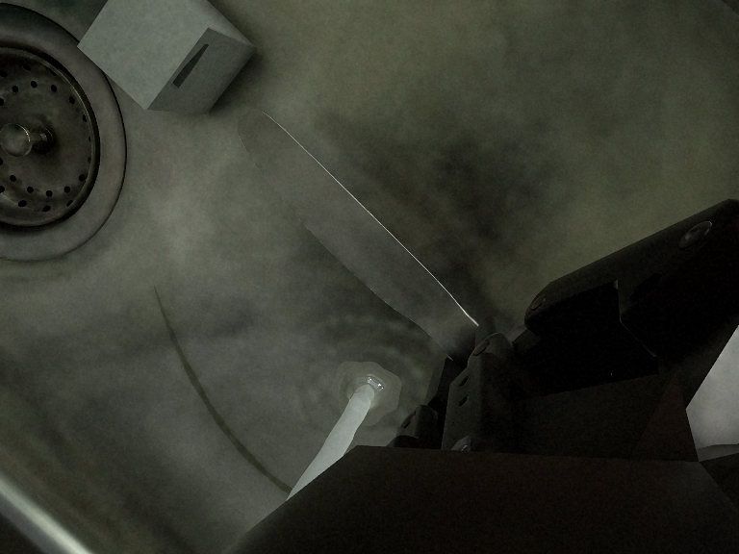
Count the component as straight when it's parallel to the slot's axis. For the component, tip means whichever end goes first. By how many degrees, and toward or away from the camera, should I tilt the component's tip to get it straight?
11 degrees, toward the camera.
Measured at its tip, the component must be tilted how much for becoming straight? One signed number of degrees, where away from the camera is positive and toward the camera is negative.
-11°
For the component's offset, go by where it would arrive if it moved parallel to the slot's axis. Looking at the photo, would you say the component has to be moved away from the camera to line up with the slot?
Yes
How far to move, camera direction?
2 mm away from the camera.
